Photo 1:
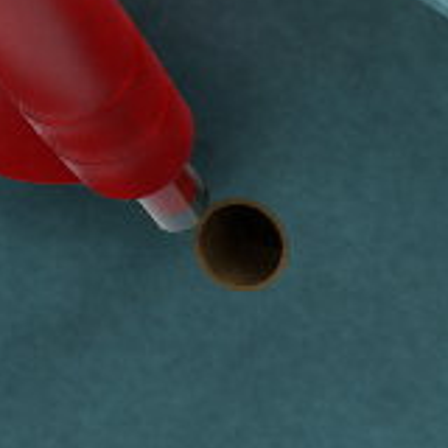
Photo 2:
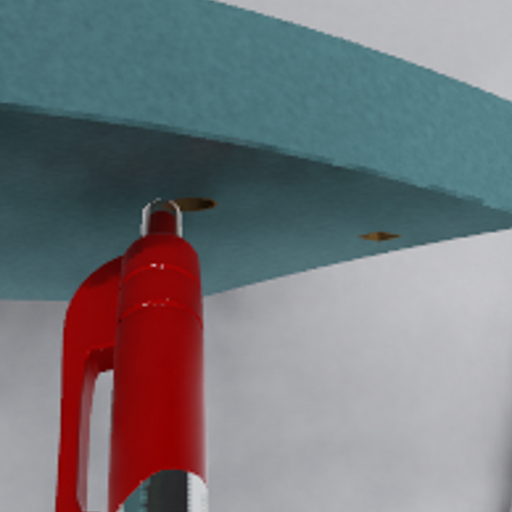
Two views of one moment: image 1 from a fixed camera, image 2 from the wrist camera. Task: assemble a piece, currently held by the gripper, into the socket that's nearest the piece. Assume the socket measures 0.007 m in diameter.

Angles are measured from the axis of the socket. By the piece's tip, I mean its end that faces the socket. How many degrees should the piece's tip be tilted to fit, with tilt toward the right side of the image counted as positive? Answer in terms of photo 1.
-5°
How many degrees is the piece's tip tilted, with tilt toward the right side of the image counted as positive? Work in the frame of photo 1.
5°
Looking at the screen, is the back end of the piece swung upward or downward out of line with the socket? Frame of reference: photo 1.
upward
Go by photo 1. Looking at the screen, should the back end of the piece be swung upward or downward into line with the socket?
downward
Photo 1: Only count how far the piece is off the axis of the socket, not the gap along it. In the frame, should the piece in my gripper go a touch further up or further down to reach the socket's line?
down
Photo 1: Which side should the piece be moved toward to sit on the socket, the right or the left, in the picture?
right
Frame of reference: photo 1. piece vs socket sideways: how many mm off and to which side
4.3 mm, left
